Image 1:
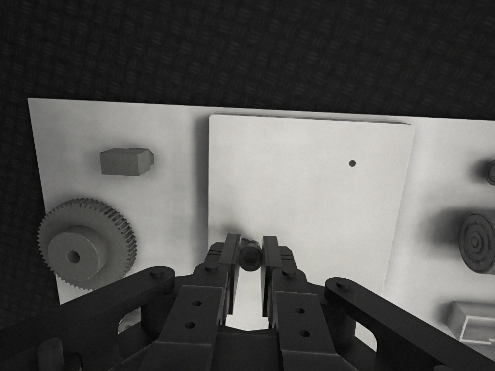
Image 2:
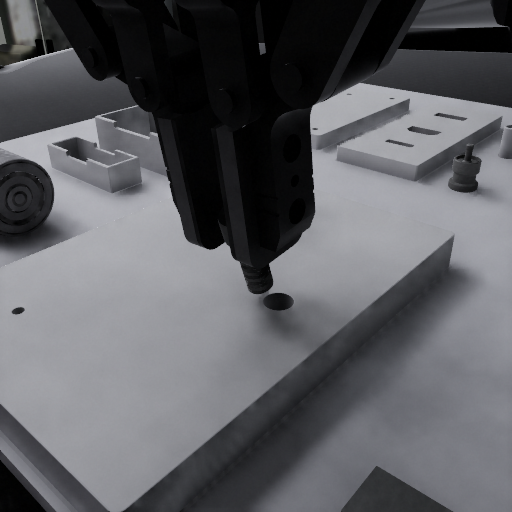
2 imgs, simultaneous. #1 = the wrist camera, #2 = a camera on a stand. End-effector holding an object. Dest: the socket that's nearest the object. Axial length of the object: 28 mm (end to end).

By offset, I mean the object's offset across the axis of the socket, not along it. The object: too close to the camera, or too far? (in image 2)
Too far
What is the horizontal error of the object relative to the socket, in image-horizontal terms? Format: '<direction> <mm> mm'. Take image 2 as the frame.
left 5.3 mm
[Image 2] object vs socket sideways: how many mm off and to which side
5.3 mm, left
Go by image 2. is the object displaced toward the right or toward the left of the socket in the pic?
toward the left
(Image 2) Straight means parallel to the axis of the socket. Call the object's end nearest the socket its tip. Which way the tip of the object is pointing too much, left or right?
It points too much to the right.
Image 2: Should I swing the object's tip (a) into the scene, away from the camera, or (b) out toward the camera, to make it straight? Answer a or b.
b
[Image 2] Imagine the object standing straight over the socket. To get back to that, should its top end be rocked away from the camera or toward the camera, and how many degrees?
Away from the camera, 12 degrees.
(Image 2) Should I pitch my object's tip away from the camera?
No.
